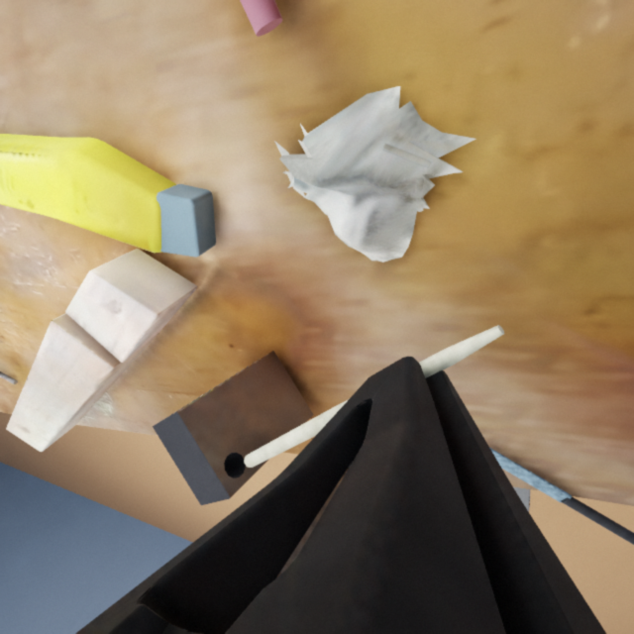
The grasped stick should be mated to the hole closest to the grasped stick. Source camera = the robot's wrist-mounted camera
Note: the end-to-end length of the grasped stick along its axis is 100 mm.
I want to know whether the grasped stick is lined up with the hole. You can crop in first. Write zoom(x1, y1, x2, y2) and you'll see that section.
zoom(230, 420, 330, 520)
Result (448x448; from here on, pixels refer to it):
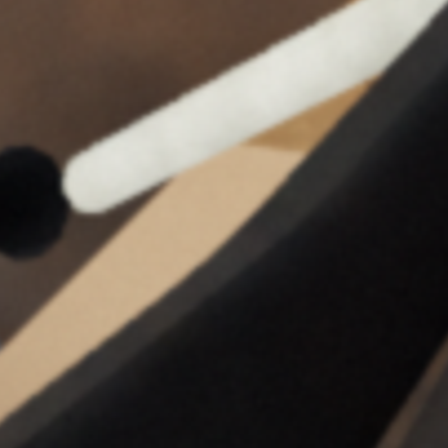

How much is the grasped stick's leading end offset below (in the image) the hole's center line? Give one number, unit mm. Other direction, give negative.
0.3
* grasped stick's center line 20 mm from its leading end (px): x=222, y=112

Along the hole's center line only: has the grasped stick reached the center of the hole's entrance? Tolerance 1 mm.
no

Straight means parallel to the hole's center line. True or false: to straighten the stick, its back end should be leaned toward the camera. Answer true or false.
false
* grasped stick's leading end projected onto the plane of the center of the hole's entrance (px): x=26, y=203
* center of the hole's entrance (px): x=23, y=201

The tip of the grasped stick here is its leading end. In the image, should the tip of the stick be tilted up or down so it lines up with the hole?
up
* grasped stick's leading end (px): x=89, y=182
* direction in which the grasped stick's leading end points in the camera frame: [-0.61, 0.50, 0.62]
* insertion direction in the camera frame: [-0.67, 0.42, 0.61]
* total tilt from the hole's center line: 6°
